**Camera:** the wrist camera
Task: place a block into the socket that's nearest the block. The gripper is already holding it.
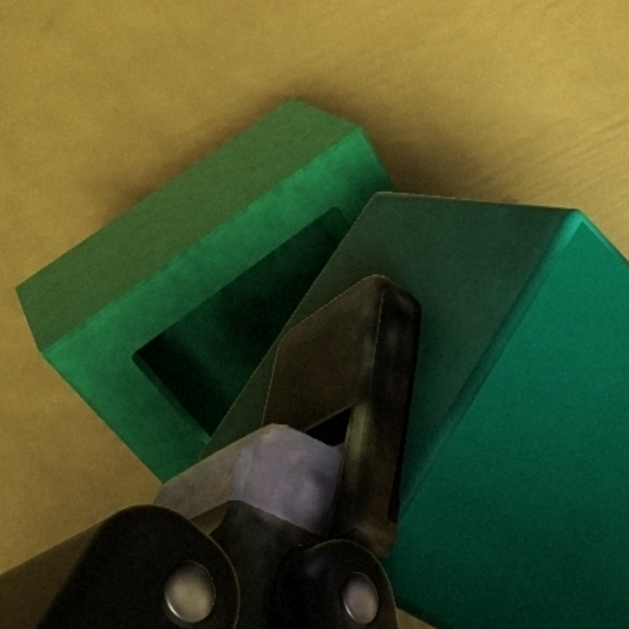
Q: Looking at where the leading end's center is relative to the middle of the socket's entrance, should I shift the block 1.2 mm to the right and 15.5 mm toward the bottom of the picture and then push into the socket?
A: Not yet. Tilt the block's rear end 6° to the left and 9° toward the bottom of the picture, pivoting on its leading end. Roll it 16° clockwise, as seen from its rear end. Then make that move, and push it straight in.
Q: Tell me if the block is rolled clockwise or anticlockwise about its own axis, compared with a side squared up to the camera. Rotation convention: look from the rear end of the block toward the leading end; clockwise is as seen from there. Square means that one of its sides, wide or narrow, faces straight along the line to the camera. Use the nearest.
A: clockwise
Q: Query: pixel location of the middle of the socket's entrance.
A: (301, 367)
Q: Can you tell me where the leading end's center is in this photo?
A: (398, 398)
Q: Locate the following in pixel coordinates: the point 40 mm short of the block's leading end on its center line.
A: (551, 464)
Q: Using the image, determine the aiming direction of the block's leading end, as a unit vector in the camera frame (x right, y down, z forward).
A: [-0.59, -0.15, 0.79]
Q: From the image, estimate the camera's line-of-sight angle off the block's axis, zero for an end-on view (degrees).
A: 34°
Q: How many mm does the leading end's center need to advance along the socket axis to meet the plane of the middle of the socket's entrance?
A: 51.9 mm
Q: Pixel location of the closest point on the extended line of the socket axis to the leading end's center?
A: (407, 476)
